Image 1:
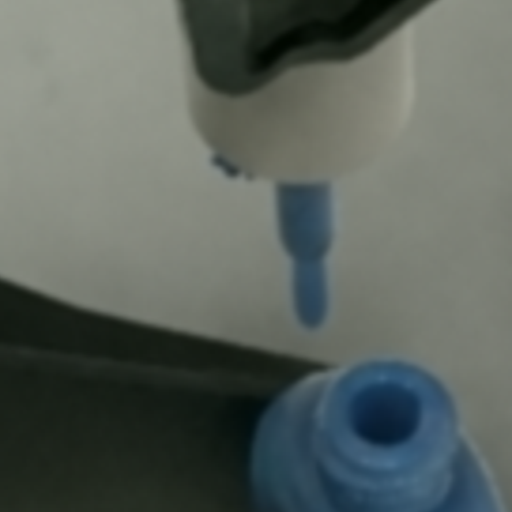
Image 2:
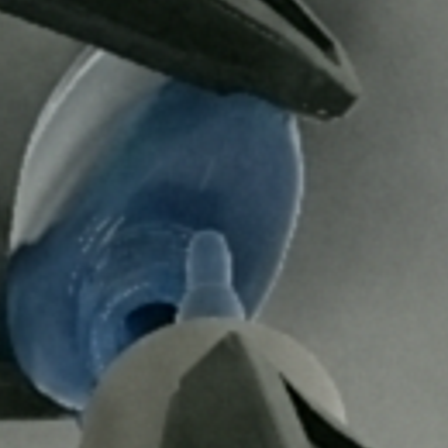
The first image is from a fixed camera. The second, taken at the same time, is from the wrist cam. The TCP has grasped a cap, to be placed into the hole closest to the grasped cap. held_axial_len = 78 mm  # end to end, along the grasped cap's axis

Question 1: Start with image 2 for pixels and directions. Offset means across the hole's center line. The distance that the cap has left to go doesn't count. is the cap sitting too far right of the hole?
yes
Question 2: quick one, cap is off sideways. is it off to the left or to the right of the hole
to the right
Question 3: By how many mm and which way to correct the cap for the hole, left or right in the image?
4.1 mm left
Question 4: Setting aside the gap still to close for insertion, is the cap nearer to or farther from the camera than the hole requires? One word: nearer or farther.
nearer
